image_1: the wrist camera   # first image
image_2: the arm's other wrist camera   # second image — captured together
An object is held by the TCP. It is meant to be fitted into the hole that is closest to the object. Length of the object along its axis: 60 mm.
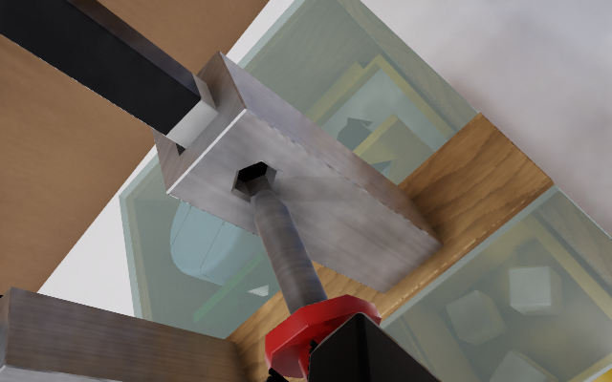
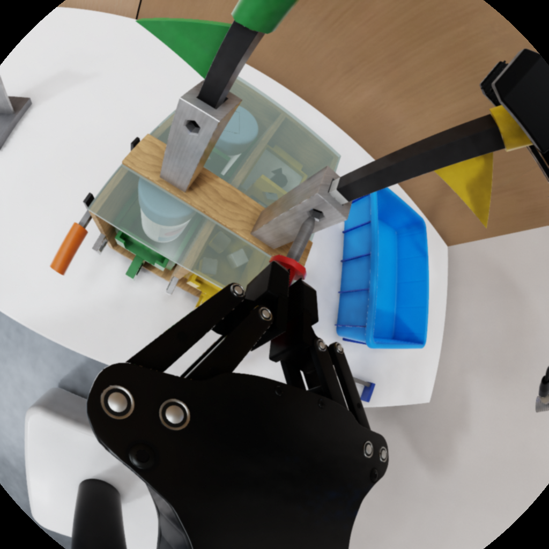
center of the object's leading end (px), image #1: [263, 194]
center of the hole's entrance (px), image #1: [257, 182]
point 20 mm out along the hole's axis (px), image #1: [293, 267]
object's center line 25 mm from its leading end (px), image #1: [313, 317]
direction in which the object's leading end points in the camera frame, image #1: [-0.34, -0.70, 0.63]
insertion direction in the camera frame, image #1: [-0.34, -0.65, 0.68]
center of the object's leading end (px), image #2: [312, 218]
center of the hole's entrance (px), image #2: [316, 215]
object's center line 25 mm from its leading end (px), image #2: [291, 261]
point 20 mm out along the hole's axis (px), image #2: [303, 249]
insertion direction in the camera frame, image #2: [0.36, -0.87, 0.33]
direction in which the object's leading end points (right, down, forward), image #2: [0.43, -0.85, 0.30]
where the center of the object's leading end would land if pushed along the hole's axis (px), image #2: [313, 215]
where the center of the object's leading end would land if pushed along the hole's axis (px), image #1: [260, 188]
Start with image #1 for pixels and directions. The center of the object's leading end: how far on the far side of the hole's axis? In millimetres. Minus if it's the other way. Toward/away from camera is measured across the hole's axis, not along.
1.6
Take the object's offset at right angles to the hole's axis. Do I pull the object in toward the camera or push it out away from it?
Pull it in toward the camera, 1.6 mm.
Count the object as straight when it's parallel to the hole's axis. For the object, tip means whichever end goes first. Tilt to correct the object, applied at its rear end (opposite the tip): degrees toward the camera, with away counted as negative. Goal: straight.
5°
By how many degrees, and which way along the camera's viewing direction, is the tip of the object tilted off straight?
5° toward the camera
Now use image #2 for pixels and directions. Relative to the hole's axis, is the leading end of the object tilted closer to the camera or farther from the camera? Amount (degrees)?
closer, 2 degrees
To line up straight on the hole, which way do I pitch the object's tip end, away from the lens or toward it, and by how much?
Away from the lens, 2°
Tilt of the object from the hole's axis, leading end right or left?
right
